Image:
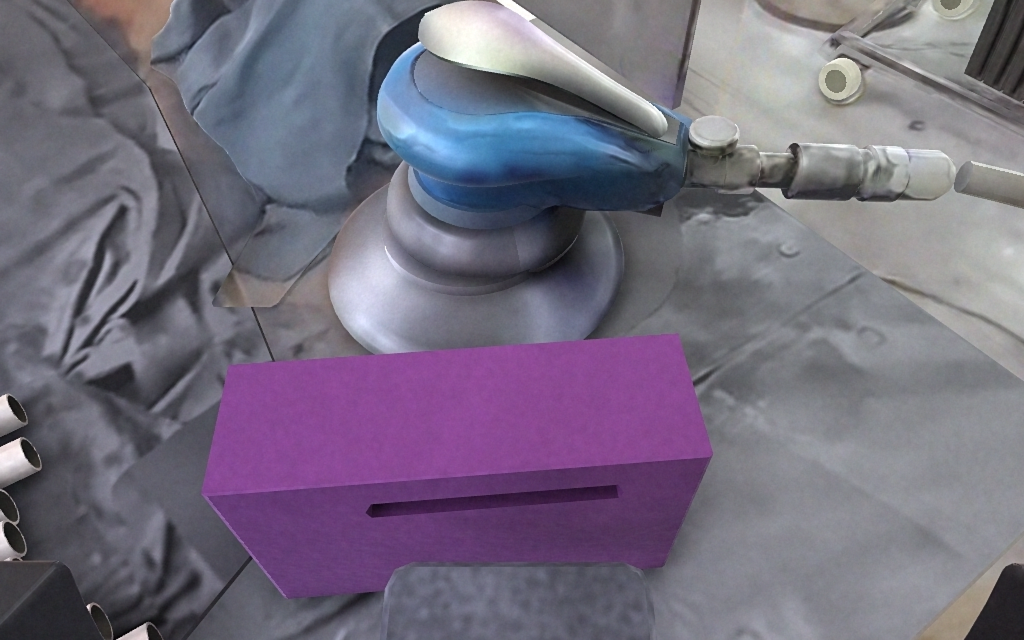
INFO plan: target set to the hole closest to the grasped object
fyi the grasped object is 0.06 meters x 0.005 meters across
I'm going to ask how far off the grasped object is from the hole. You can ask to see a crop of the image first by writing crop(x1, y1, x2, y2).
crop(170, 60, 750, 640)
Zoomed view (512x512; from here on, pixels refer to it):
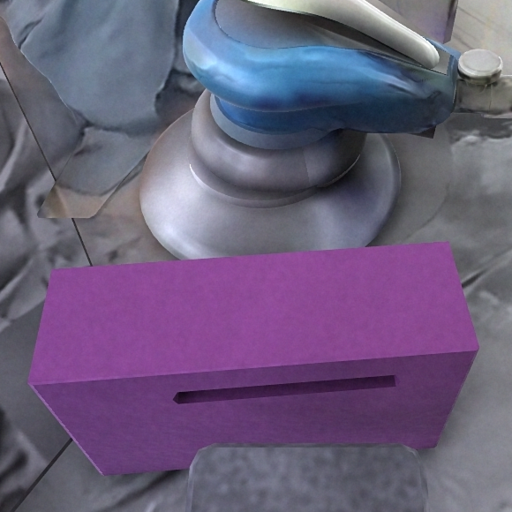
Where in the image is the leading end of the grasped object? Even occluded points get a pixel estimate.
(307, 442)
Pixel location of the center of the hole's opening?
(287, 389)
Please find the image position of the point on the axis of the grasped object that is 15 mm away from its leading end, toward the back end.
(307, 504)
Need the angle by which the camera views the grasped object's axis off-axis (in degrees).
73.3 deg
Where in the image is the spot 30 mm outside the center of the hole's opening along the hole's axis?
(295, 505)
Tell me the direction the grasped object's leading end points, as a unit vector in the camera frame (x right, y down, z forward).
[0.00, -0.81, 0.58]
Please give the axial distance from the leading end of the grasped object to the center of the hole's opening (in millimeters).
14 mm
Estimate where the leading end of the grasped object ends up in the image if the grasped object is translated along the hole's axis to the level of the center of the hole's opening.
(302, 391)
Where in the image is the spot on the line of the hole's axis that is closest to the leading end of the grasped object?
(291, 441)
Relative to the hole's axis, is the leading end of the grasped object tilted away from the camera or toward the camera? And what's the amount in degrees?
Toward, 3.4 deg
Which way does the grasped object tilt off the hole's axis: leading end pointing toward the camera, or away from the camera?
Toward
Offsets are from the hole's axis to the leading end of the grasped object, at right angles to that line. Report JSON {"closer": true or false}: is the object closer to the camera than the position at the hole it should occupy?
{"closer": false}
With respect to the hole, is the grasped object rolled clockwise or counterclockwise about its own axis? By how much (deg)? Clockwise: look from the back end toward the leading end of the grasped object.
Counterclockwise, 0.2 deg
